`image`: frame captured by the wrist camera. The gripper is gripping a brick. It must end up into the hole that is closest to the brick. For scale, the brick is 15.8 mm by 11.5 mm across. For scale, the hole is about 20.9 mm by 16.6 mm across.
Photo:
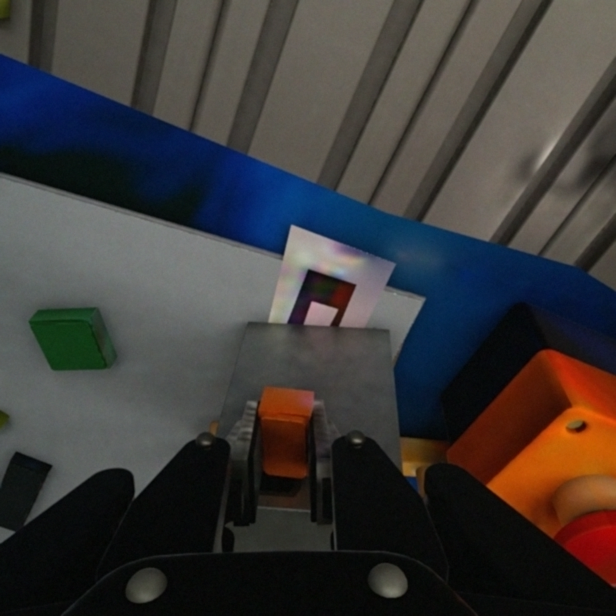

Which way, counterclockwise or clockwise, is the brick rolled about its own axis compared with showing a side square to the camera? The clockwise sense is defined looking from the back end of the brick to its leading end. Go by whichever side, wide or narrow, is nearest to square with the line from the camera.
clockwise

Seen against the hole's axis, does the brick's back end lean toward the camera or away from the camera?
toward

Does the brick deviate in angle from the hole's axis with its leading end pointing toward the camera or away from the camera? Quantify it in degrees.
away, 4°

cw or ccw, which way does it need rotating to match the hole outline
ccw

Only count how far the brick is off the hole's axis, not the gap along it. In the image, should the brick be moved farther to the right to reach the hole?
No

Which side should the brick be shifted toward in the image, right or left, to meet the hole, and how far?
Left, 7.5 mm

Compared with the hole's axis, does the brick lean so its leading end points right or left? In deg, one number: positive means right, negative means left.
+1

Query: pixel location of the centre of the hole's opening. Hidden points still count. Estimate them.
(266, 469)

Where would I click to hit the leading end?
(287, 464)

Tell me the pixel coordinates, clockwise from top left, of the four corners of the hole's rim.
(240, 448), (298, 452), (293, 492), (231, 488)

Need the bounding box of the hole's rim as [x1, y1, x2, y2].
[231, 448, 298, 492]

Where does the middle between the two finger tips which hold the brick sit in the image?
(285, 431)

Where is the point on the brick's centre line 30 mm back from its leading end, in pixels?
(286, 406)

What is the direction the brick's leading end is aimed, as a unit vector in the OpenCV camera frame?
[-0.01, 0.78, 0.62]

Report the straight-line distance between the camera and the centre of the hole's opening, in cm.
18.5 cm

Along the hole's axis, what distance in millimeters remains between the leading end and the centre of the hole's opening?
2.9 mm

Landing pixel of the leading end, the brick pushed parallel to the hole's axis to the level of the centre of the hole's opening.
(287, 469)

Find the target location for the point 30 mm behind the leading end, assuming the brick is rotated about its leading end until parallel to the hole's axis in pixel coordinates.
(286, 401)

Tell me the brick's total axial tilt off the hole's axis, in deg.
4°
